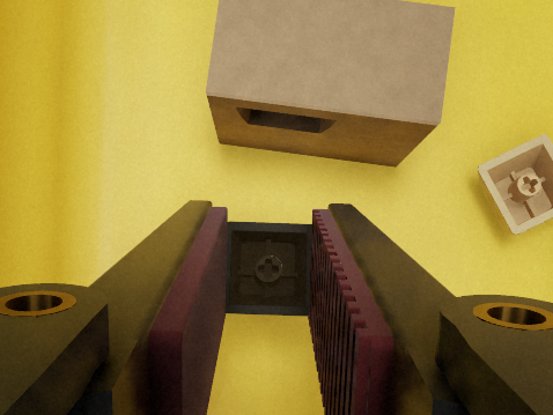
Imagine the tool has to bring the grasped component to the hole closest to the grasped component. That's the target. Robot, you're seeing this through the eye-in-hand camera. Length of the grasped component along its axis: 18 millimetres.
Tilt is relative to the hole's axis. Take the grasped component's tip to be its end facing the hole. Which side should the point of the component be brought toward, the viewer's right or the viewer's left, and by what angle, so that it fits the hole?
The viewer's right, 5.9°
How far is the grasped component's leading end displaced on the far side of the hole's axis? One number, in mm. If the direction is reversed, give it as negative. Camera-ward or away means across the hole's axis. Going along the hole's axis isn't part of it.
+0.2
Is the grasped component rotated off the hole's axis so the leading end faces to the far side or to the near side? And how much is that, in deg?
10.7 degrees to the far side
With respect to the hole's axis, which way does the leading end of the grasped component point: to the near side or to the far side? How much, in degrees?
10.7 degrees to the far side
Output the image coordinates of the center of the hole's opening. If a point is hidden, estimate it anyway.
(285, 121)
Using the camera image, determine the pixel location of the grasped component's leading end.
(269, 228)
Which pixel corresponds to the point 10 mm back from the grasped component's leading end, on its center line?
(267, 277)
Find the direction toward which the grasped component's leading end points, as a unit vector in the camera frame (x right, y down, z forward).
[0.03, -0.97, 0.24]
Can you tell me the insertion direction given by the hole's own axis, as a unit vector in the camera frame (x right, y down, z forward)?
[0.14, -0.99, 0.05]
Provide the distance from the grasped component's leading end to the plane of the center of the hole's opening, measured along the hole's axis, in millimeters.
21.9
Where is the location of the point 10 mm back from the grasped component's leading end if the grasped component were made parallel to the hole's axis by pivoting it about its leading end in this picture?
(262, 278)
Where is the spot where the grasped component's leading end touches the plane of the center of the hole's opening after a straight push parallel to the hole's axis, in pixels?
(283, 121)
